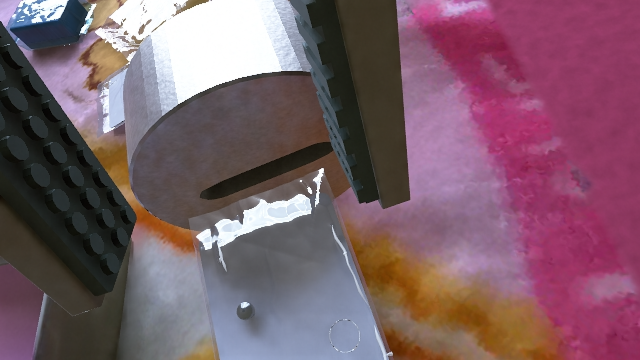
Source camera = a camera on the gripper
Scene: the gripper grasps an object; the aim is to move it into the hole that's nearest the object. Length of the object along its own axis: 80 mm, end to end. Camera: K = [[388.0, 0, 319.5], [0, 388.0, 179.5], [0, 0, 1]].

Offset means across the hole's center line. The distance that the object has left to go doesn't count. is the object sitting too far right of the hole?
no

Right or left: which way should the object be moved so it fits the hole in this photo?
right

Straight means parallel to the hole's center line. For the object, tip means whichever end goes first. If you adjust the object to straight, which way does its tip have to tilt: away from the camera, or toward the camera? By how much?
Away from the camera, 5.6 degrees

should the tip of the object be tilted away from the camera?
yes
